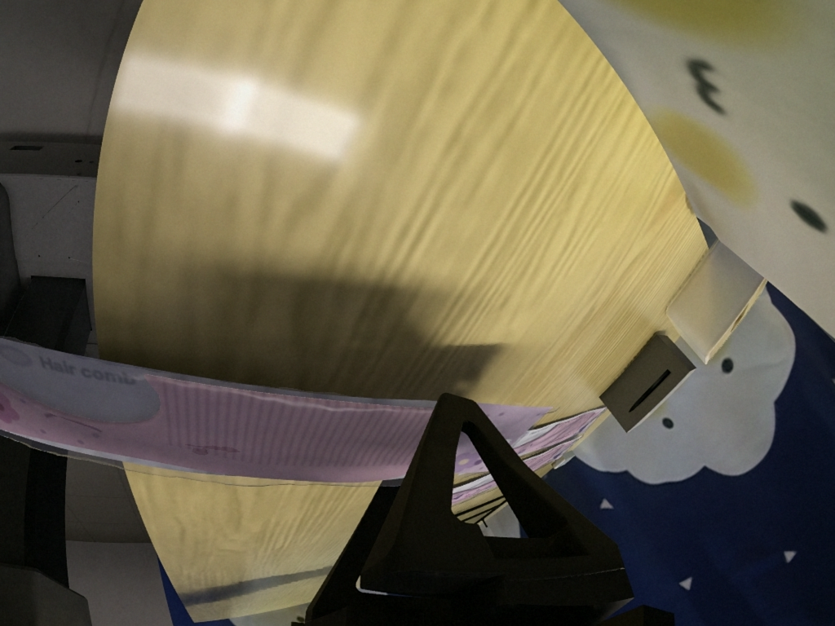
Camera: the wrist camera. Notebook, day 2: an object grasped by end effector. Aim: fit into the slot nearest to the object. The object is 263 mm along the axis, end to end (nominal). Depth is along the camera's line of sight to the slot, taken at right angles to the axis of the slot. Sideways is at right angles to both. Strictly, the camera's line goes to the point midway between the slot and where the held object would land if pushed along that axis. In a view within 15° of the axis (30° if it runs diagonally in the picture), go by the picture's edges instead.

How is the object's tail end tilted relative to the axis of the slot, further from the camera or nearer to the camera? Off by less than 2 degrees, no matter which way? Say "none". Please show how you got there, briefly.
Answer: If it were straight, the object would be seen about 38° from end-on
It's seen about 44° from end-on
Its tail end leans 44 - 38 = 6° further from the camera, so its leading end points nearer to the camera
Final answer: Further
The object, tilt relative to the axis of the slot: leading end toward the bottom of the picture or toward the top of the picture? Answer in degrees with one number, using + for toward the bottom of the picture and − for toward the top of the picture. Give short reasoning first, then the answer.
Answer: Leading end at (520, 442)
50 mm back along its center line: (440, 449)
If it were straight, that would be at (450, 463)
The difference has a component of 16.7 px toward the top of the picture
At about 2.28 px/mm, that's 16.7 / 2.28 = 7.3 mm
Its tail end leans asin(7.3 / 50) = 8° that way, so its leading end points toward the bottom of the picture
Final answer: 8
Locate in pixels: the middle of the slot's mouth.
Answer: (648, 391)
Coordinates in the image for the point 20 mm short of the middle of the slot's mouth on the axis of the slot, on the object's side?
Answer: (643, 394)
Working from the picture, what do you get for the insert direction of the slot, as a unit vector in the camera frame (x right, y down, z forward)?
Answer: [0.79, 0.07, 0.61]
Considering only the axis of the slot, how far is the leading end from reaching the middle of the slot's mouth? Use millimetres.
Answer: Can't tell exactly from this far: about 223 to 266 mm. A closer look would help.
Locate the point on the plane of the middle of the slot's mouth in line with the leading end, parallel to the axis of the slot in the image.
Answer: (649, 392)
